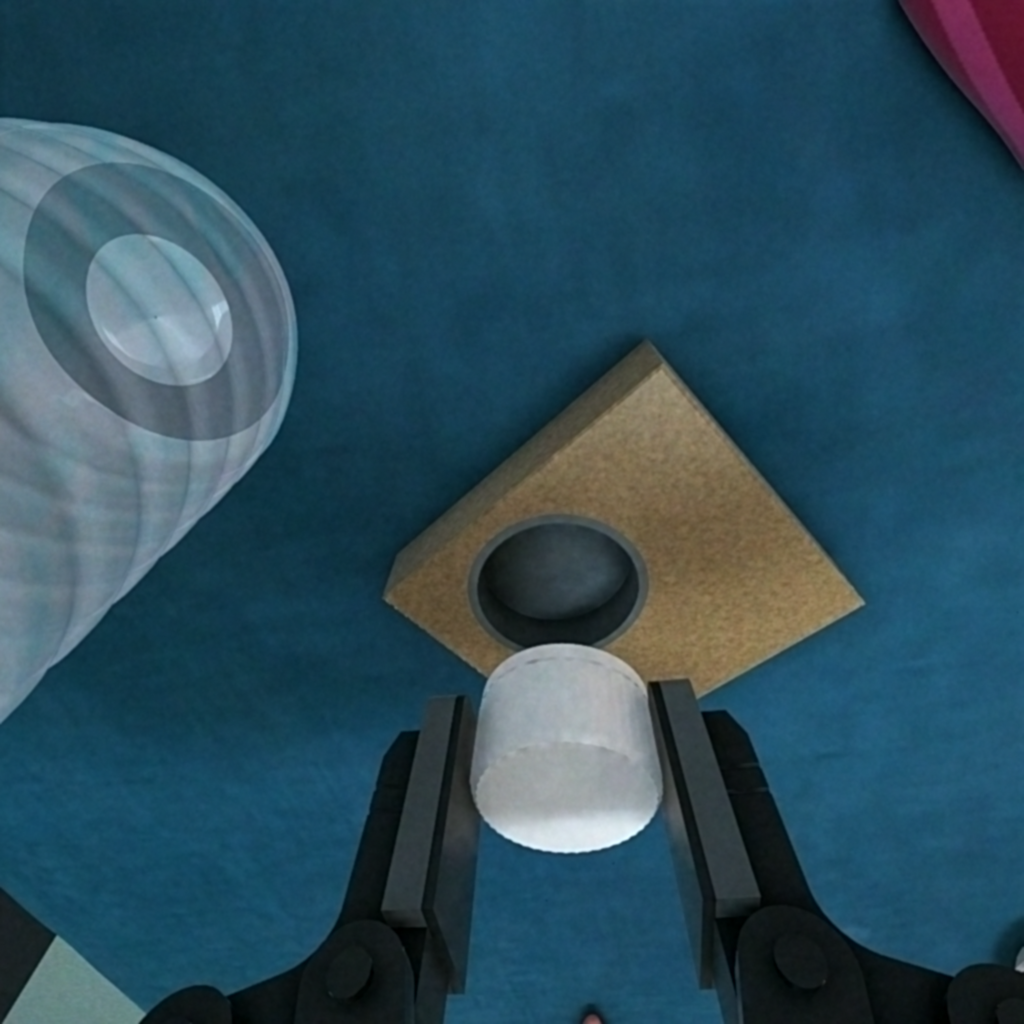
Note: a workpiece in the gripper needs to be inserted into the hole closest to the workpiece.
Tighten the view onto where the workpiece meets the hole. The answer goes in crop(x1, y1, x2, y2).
crop(300, 460, 770, 930)
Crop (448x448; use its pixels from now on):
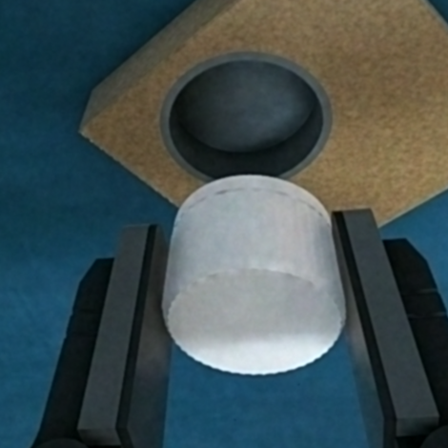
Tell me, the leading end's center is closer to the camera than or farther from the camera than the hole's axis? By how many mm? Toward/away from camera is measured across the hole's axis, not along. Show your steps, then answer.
Leading end at x=250, y=233, hole at x=245, y=126
Gap along the axis ≈ 28.7 mm
Pushed straight in, it lands at x=245, y=142
Its miss has a component of 16.3 px farther from the camera
Scale that way ≈ 3.21 px/mm
Offset = 16.3 / 3.21 = 5.1 mm
Answer: farther, 5.1 mm
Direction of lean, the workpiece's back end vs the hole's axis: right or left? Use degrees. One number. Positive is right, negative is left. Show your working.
Leading end at x=250, y=233
20 mm back along its center line: x=254, y=324
If it were straight, that would be at x=256, y=323
The difference has a component of 1.5 px left
At about 5.77 px/mm, that's 1.5 / 5.77 = 0.3 mm
Its back end leans asin(0.3 / 20) = 1° that way, so its leading end points right
Answer: -1
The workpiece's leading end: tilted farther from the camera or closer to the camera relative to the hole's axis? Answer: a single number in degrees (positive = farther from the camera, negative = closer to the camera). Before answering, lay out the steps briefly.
If it were straight, the workpiece would be seen about 48° from end-on
It's seen about 49° from end-on
Its back end leans 49 - 48 = 1° farther from the camera, so its leading end points closer to the camera
Answer: -1
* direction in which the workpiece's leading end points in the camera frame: [0.04, -0.51, 0.86]
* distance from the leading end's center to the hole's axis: 5.1 mm
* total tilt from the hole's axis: 1 deg
